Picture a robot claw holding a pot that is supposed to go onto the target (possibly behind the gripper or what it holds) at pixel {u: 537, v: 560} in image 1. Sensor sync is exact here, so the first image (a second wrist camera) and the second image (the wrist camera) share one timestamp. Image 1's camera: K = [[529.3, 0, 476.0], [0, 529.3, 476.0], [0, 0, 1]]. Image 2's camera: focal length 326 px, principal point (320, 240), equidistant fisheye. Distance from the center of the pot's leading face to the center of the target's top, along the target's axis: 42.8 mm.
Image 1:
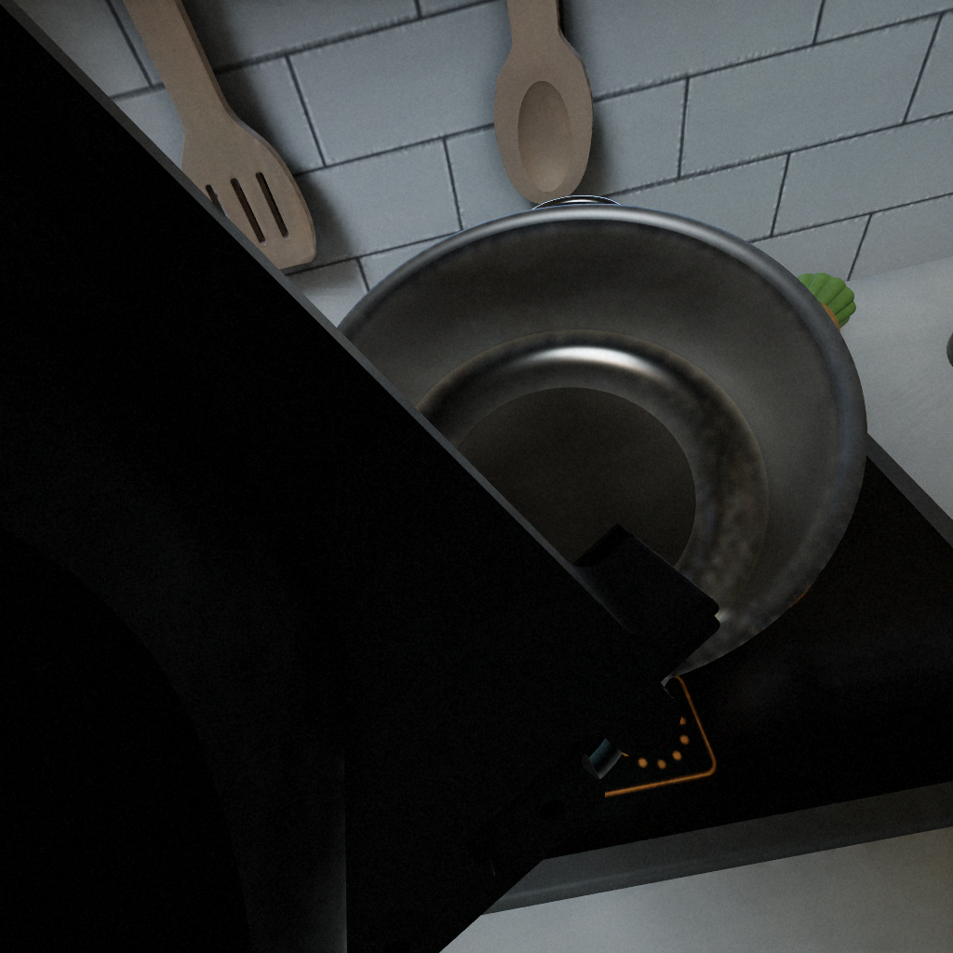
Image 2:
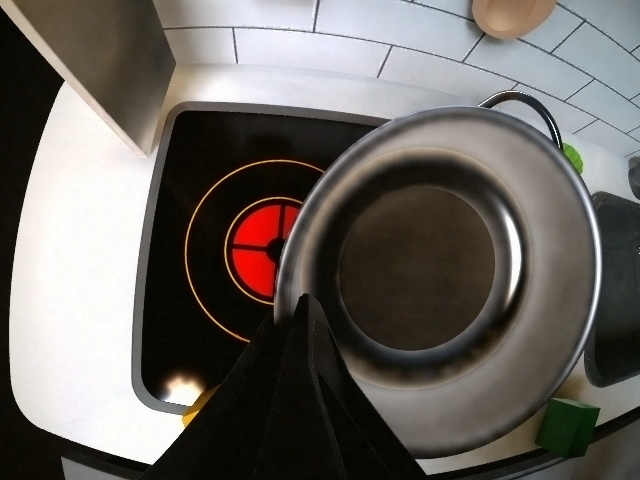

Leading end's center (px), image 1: (561, 492)
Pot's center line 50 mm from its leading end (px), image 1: (547, 402)
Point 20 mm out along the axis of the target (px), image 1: (532, 528)
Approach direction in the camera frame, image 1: [0.18, 0.67, 0.72]
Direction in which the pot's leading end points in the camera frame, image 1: [0.21, 0.43, 0.88]
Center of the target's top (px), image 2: (375, 266)
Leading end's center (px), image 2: (423, 273)
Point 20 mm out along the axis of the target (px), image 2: (386, 262)
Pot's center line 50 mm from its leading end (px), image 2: (473, 305)
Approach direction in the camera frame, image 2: [-0.11, 0.16, 0.98]
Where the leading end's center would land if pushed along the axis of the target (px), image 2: (392, 278)
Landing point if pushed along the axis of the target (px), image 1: (569, 568)
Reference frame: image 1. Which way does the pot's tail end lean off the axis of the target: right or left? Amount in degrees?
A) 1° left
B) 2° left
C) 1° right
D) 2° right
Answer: B
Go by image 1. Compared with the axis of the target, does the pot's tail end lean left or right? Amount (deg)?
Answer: Left, 2°
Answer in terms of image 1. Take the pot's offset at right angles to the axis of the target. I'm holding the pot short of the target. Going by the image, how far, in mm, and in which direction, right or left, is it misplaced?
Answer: 11 mm, right
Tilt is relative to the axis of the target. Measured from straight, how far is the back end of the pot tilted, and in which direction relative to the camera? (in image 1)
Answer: 16°, toward the camera
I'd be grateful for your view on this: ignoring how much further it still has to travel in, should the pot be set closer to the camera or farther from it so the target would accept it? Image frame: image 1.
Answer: farther
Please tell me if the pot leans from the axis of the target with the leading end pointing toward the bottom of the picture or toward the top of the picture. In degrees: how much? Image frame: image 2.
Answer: Up, 14°
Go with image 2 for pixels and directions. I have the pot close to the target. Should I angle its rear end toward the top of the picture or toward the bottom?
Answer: Top
